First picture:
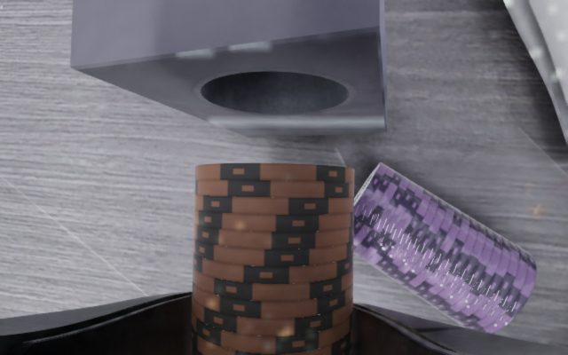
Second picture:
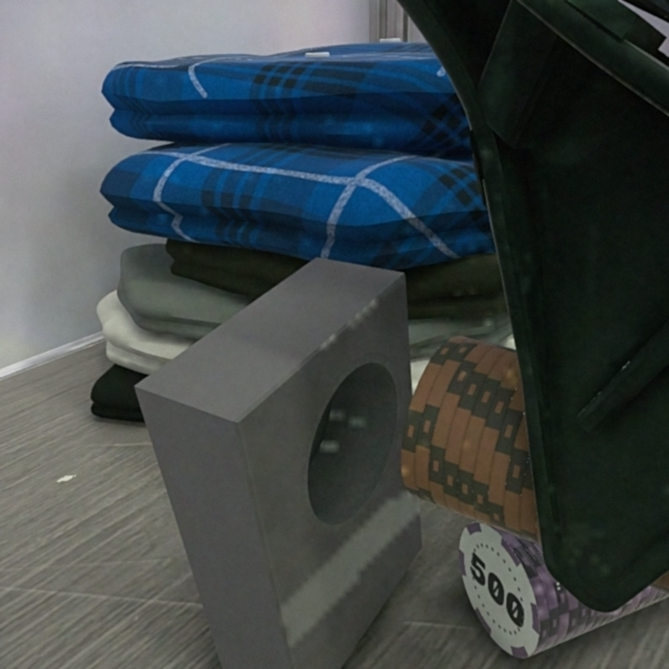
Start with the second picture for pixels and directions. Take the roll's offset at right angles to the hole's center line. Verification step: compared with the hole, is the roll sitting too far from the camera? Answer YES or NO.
NO
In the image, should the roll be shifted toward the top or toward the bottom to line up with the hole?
Toward the bottom
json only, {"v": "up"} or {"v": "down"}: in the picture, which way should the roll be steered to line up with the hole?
{"v": "down"}
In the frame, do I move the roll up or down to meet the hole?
down
